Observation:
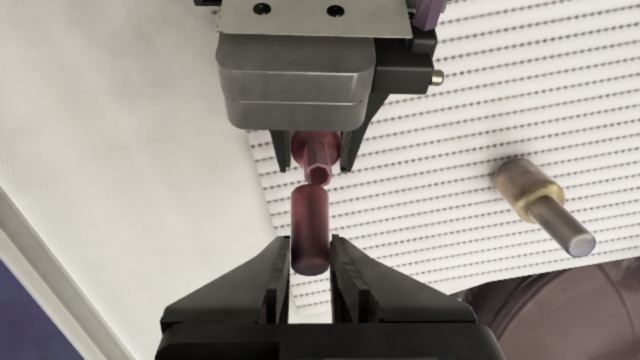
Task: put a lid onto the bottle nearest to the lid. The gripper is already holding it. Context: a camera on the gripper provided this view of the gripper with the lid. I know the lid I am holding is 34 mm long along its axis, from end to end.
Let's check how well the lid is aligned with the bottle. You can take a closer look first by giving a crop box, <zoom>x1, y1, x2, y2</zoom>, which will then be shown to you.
<zoom>210, 140, 380, 310</zoom>
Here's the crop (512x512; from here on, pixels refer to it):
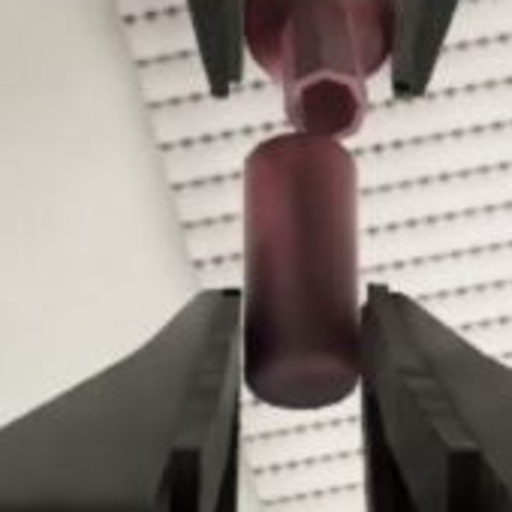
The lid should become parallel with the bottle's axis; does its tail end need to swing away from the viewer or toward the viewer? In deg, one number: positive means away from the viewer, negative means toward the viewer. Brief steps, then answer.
If it were straight, the lid would be seen about 27° from end-on
It's seen about 53° from end-on
Its tail end leans 53 - 27 = 26° away from the viewer, so its leading end points toward the viewer
Answer: -26
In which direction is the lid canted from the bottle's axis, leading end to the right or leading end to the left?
Right
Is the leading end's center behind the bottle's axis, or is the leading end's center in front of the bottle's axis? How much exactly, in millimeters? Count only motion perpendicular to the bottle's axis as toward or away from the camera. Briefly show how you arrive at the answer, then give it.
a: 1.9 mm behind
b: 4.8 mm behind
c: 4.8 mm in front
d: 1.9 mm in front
Leading end at (299,165), bottle at (326,107)
Gap along the axis ≈ 14.4 mm
Pushed straight on, it lands at (298,121)
Its miss has a component of 11.5 px away from the viewer
Scale that way ≈ 6.19 px/mm
Offset = 11.5 / 6.19 = 1.9 mm
Answer: a
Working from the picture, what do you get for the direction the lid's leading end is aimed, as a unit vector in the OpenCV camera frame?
[-0.02, -0.78, 0.63]
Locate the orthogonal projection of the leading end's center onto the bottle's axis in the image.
(330,151)
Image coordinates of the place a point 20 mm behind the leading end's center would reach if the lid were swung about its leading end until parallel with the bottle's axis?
(302,239)
